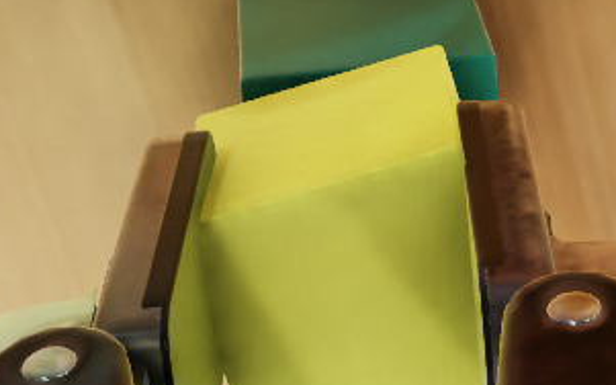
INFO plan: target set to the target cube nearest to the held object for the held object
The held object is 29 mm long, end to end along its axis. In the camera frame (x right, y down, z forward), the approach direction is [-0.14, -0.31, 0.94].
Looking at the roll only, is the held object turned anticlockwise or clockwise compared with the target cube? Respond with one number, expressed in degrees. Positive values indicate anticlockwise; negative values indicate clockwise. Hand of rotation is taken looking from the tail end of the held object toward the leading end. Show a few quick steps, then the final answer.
Across its leading end, its midline runs from (234, 227) to (476, 155)
Matched to the target cube, that would run from (228, 201) to (481, 181)
So it's rolled about 13° anticlockwise
Answer: 13
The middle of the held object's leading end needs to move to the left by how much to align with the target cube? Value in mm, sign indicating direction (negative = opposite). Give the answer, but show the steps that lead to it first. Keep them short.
Leading end at (355, 191), target cube at (376, 181)
Gap along the axis ≈ 2.8 mm
Pushed straight on, it lands at (353, 179)
Its miss has a component of 22.5 px to the left
Scale that way ≈ 8.65 px/mm
Offset = 22.5 / 8.65 = 2.6 mm
Answer: -2.6
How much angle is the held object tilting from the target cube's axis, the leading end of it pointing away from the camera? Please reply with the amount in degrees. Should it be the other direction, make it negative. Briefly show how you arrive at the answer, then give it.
If it were straight, the held object would be seen about 30° from end-on
It's seen about 24° from end-on
Its tail end leans 30 - 24 = 6° nearer to the camera, so its leading end points further from the camera
Answer: 6
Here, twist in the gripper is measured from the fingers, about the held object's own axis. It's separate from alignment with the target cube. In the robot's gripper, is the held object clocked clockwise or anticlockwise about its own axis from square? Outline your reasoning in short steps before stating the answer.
Across its leading end, its midline runs from (234, 227) to (476, 155)
Square in the fingers, that would run from (229, 205) to (480, 177)
So it's rolled about 11° anticlockwise
Answer: Anticlockwise
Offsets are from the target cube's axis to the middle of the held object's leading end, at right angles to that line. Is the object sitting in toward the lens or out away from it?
in
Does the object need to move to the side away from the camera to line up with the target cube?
Yes
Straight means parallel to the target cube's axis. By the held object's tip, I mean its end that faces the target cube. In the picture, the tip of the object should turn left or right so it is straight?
left
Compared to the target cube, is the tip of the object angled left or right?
Right.
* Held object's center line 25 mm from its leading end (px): (358, 296)
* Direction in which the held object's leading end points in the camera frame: [-0.08, -0.22, 0.97]
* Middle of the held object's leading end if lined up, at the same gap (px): (378, 193)
